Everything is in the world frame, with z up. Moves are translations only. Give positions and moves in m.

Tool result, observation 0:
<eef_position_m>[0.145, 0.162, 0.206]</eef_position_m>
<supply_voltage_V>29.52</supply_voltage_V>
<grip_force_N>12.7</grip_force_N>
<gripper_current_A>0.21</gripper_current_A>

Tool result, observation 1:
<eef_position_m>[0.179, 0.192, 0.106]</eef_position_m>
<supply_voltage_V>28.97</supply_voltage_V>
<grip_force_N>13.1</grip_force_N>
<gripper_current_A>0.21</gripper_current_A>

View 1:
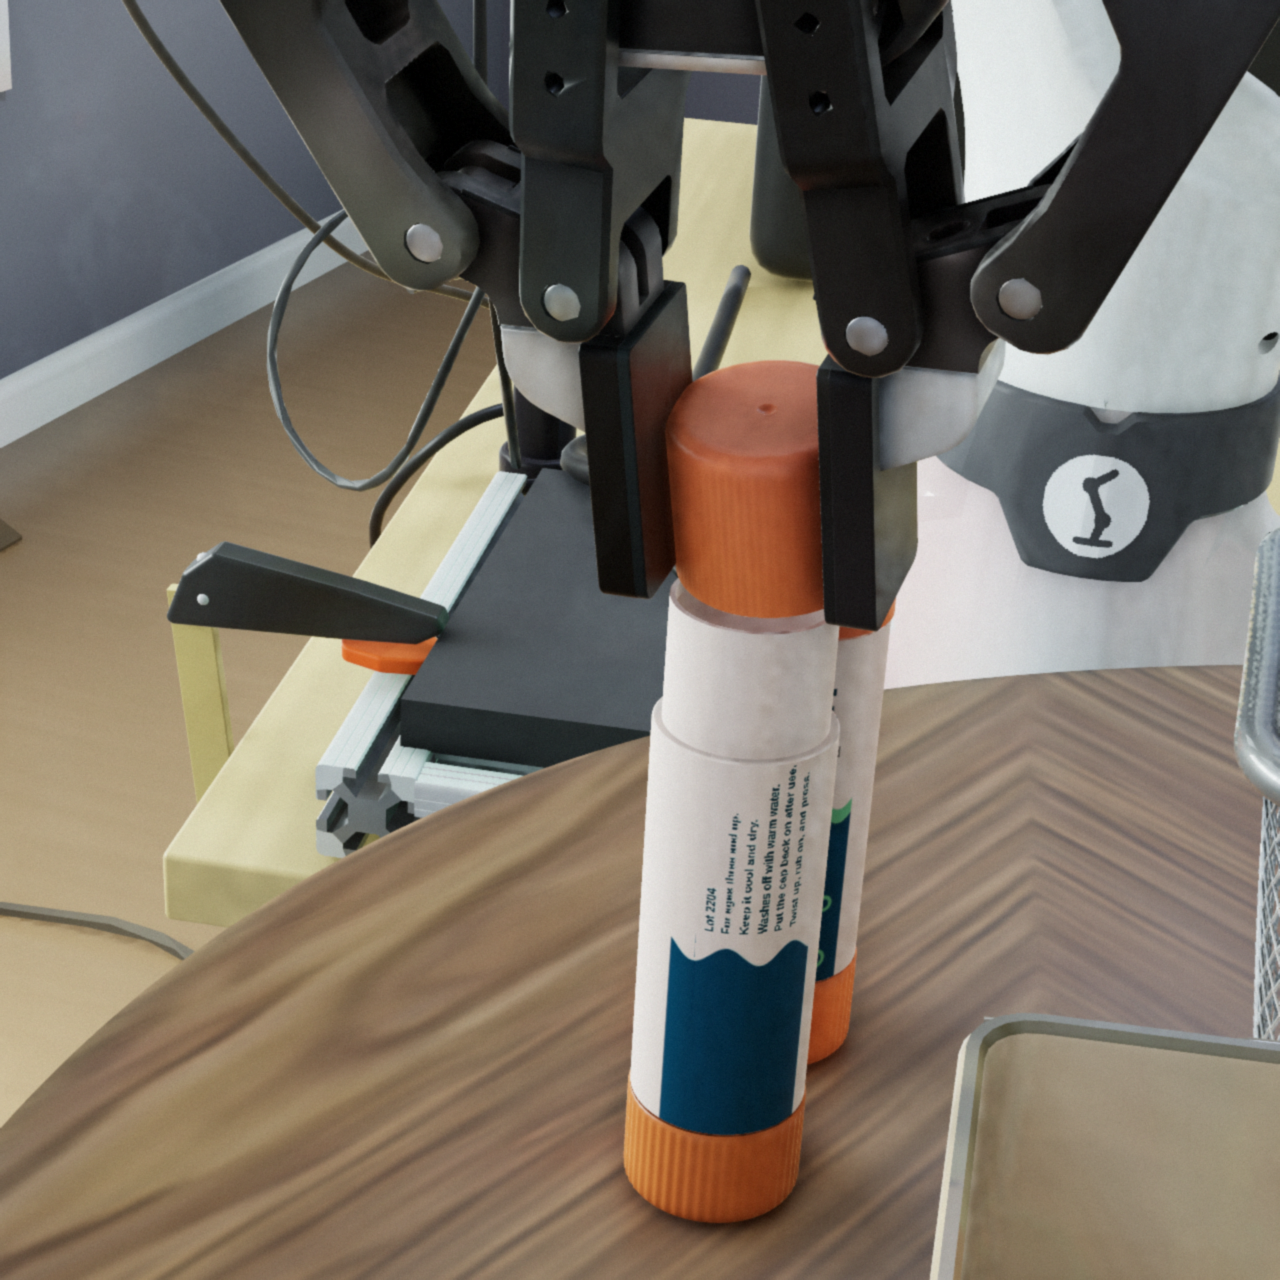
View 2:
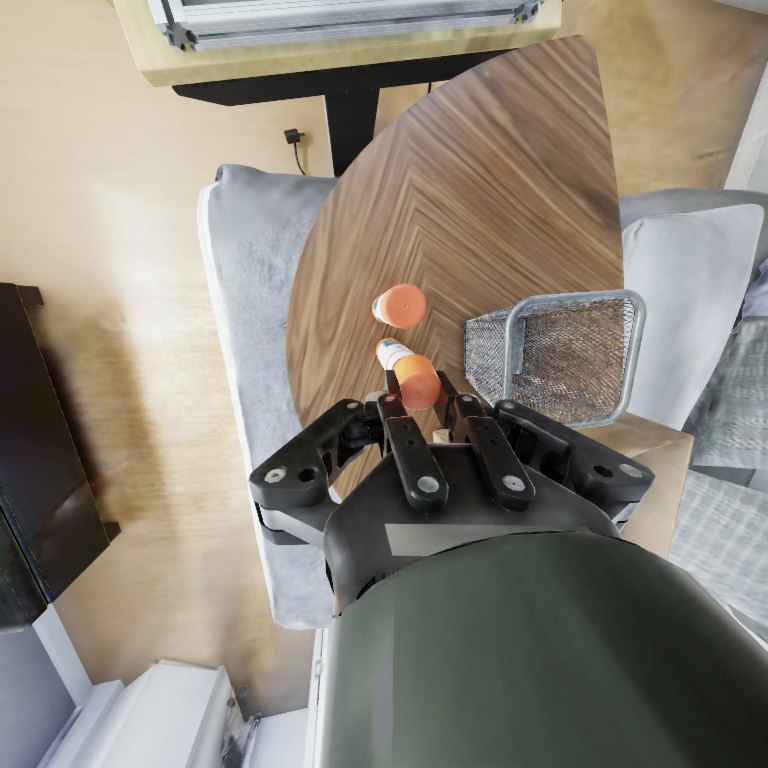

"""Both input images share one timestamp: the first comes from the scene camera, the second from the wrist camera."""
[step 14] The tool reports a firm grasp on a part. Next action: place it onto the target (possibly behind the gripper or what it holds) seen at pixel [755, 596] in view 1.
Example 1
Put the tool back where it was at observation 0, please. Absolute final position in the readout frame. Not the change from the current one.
[0.145, 0.162, 0.206]
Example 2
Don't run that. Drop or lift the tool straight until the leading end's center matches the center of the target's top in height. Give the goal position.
[0.179, 0.192, 0.100]
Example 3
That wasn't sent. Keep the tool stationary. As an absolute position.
[0.179, 0.192, 0.106]
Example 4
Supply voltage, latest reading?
28.97 V
